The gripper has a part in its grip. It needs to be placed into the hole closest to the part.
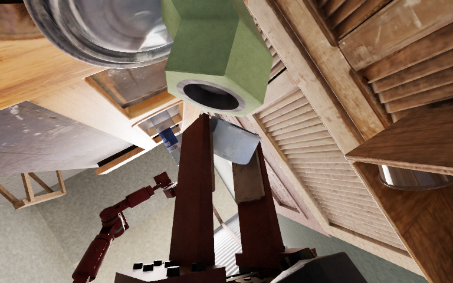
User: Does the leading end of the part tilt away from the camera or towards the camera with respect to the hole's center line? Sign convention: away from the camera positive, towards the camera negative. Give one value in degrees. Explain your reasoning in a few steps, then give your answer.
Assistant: If it were straight, the part would be seen about 75° from end-on
It's seen about 92° from end-on
Its back end leans 92 - 75 = 17° away from the camera, so its leading end points towards the camera
Answer: -17
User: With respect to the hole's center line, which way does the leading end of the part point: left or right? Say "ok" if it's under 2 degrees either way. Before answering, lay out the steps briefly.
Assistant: Leading end at (236, 126)
10 mm back along its center line: (229, 142)
If it were straight, that would be at (232, 142)
The difference has a component of 2.7 px left
At about 1.73 px/mm, that's 2.7 / 1.73 = 1.6 mm
Its back end leans asin(1.6 / 10) = 9° that way, so its leading end points right
Answer: right
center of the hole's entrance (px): (211, 98)
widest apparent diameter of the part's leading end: 55 px
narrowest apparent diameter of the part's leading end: 2 px
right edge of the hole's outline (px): (238, 105)
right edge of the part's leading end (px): (261, 137)
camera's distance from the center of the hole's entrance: 10.8 cm
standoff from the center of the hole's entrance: 11.8 mm
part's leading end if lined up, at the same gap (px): (205, 117)
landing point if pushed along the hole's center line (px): (241, 107)
